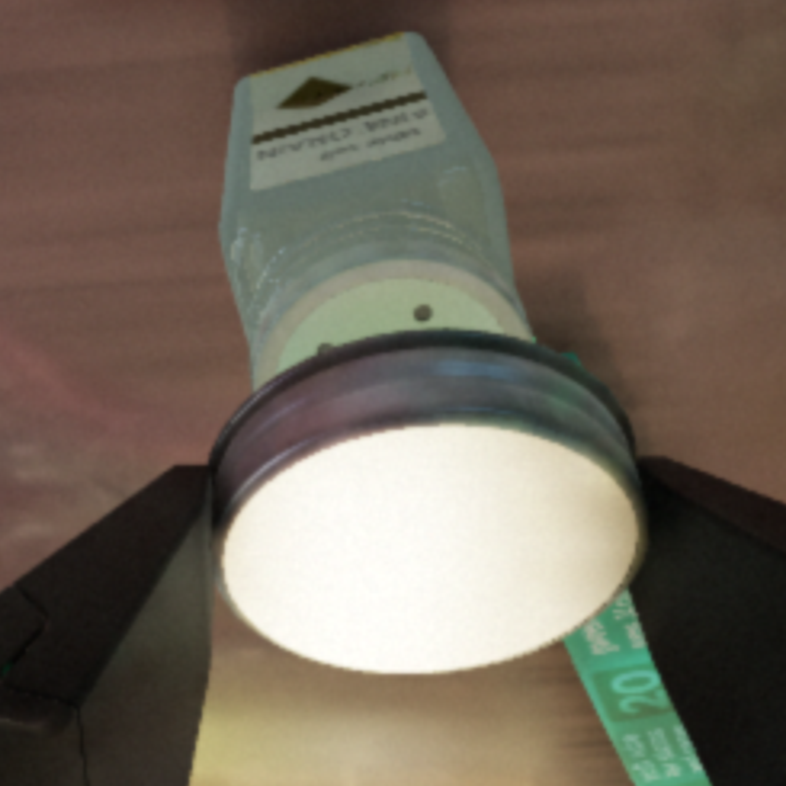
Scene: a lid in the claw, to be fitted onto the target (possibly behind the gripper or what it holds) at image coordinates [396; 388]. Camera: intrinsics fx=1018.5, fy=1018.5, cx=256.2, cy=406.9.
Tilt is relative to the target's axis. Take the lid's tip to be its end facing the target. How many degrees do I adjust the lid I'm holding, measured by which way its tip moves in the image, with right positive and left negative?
-3.3°
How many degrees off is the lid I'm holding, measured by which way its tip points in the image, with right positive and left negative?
3.3°
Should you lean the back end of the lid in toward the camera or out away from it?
toward
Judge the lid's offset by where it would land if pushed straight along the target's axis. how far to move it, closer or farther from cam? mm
farther, 7.6 mm
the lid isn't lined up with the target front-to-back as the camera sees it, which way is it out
forward, toward the camera
